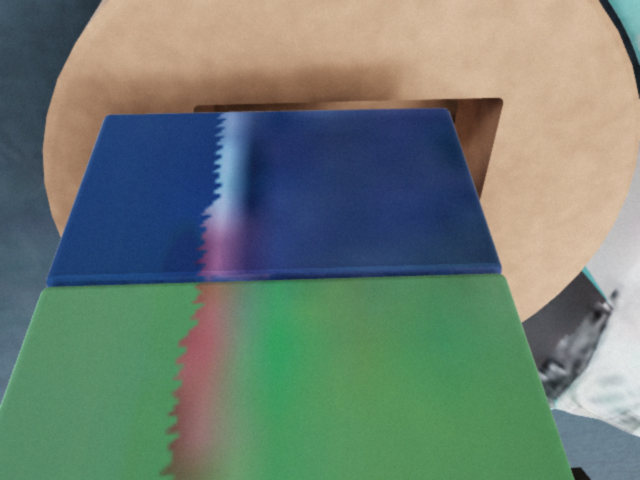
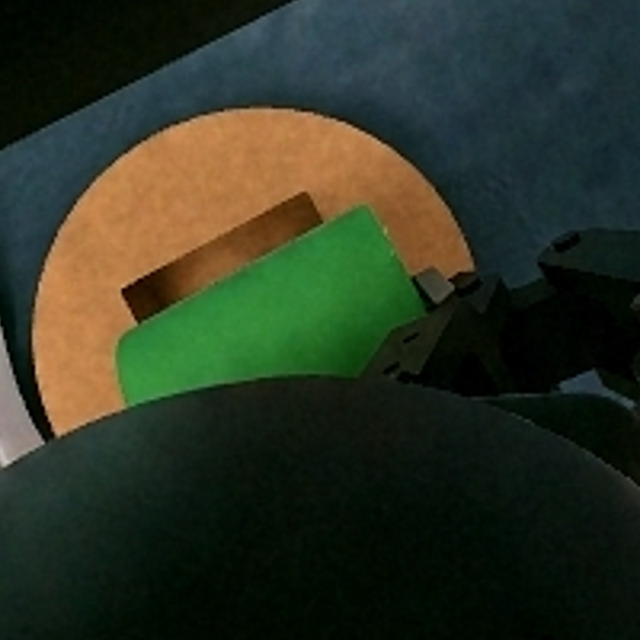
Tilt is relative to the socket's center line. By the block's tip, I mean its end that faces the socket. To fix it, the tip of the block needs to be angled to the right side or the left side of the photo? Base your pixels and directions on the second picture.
It needs to be angled to the left side.
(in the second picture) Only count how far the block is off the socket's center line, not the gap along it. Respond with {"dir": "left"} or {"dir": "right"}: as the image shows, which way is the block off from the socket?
{"dir": "right"}
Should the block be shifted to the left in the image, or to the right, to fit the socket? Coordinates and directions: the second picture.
It should be shifted to the left.
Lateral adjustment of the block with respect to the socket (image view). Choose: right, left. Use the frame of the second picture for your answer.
Left
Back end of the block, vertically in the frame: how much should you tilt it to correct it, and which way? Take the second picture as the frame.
5°, down
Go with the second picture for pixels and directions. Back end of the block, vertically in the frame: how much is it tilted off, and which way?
5°, up
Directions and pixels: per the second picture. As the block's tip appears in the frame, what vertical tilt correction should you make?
Tip tilted up
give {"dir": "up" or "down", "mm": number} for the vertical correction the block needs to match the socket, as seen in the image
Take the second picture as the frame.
{"dir": "up", "mm": 1.3}
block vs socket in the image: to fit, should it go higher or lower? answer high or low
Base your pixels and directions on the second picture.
high
